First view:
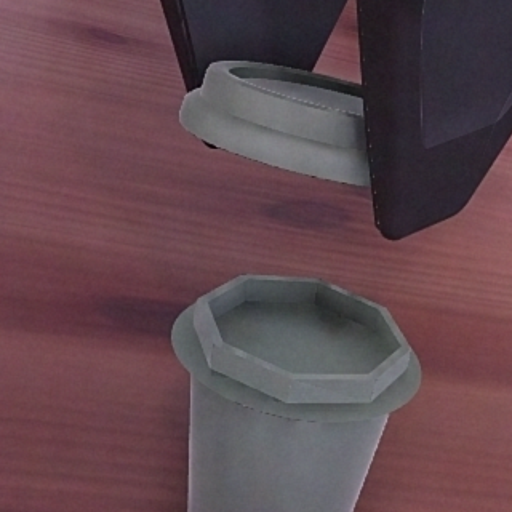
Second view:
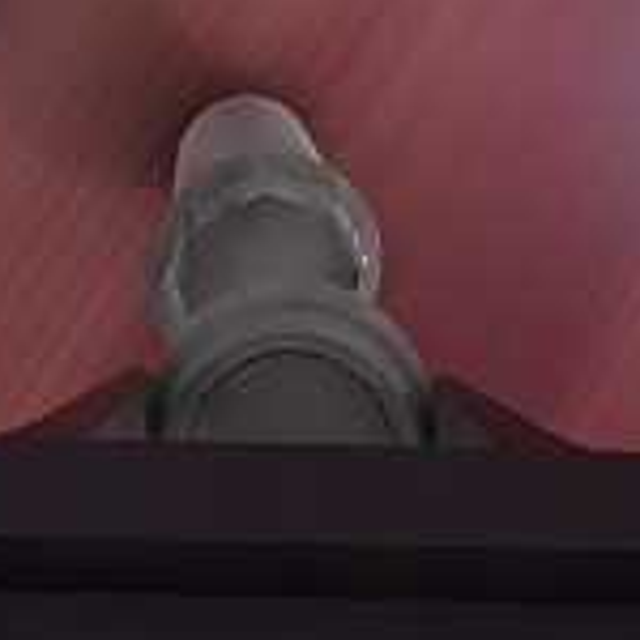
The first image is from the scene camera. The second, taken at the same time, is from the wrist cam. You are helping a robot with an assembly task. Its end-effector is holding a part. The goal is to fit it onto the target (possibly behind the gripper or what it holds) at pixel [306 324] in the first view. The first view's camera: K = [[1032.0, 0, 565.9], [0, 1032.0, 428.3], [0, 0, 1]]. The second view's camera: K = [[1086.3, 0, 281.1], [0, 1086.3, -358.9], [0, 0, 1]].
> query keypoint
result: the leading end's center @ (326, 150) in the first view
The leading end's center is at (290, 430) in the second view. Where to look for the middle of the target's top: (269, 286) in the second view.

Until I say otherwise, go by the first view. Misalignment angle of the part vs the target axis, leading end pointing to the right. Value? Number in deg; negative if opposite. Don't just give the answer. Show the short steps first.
Leading end at (326, 150)
10 mm back along its center line: (339, 71)
If it were straight, that would be at (341, 74)
The difference has a component of 1.9 px to the left
At about 8.33 px/mm, that's 1.9 / 8.33 = 0.2 mm
Its tail end leans asin(0.2 / 10) = 1° that way, so its leading end points to the right
Answer: 1

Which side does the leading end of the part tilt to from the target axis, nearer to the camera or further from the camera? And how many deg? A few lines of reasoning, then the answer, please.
Leading end at (326, 150)
10 mm back along its center line: (339, 71)
If it were straight, that would be at (341, 74)
The difference has a component of 3.7 px further from the camera
At about 2.29 px/mm, that's 3.7 / 2.29 = 1.6 mm
Its tail end leans asin(1.6 / 10) = 9° that way, so its leading end points nearer to the camera
Answer: 9 degrees nearer

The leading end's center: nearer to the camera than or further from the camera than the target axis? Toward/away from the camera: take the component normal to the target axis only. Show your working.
The first view: leading end at (326, 150), target at (306, 324)
The second view: leading end at (290, 430), target at (269, 286)
Let g be the gap along the axis, d the offset away from the first view's camera, and s the offset to the right in the first view
s ≈ -1.8 mm
In the first view it looks 22.6 mm out along the axis: 0.87 g + 0.49 d = 22.6
In the second view it looks 15.4 mm out along the axis: 0.53 g - 0.67 d - 0.53 s = 15.4
Solving: g = 26.4 mm, d = -0.7 mm
Answer: nearer
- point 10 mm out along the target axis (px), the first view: (318, 262)
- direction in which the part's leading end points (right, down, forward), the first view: [-0.25, 0.89, 0.38]
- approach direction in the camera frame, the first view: [-0.30, 0.81, 0.51]
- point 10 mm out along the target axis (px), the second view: (277, 329)
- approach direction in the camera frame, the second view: [-0.13, -0.01, 0.99]
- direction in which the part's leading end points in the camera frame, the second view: [0.01, 0.08, 1.00]
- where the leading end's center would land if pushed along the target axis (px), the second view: (265, 299)
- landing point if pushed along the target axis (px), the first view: (293, 325)

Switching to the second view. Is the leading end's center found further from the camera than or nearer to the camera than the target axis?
further

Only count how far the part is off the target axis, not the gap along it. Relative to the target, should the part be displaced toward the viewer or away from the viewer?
Toward the viewer
